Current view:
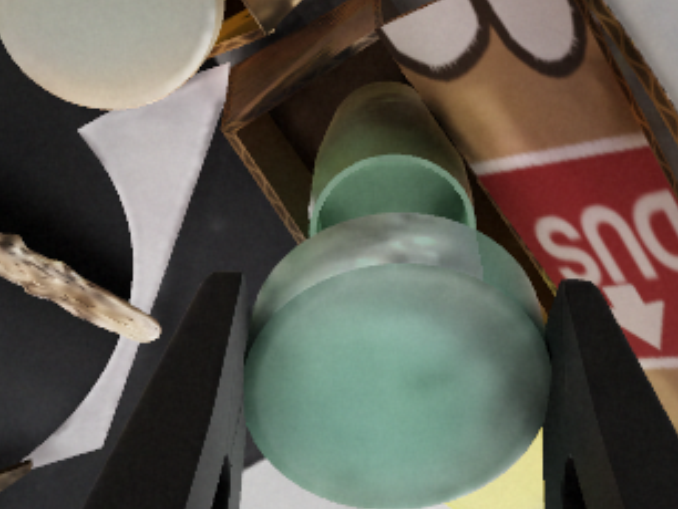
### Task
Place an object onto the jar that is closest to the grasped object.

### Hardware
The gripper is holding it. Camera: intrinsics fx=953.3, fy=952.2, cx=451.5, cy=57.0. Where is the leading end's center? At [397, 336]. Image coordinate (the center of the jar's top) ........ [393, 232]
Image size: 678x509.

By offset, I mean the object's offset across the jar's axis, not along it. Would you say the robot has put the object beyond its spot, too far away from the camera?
No

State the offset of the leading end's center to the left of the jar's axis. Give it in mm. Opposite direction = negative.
0.4

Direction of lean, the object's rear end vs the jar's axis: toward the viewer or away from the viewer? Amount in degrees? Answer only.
8 degrees away

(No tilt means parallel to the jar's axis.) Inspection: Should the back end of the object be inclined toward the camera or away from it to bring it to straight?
The back end should be inclined 8° toward the camera.
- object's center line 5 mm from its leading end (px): [398, 368]
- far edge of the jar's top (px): [398, 308]
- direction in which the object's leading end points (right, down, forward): [-0.07, -0.37, 0.93]
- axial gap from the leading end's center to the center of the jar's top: 43.6 mm
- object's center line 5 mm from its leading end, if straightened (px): [398, 362]
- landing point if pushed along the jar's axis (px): [386, 183]
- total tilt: 8 degrees
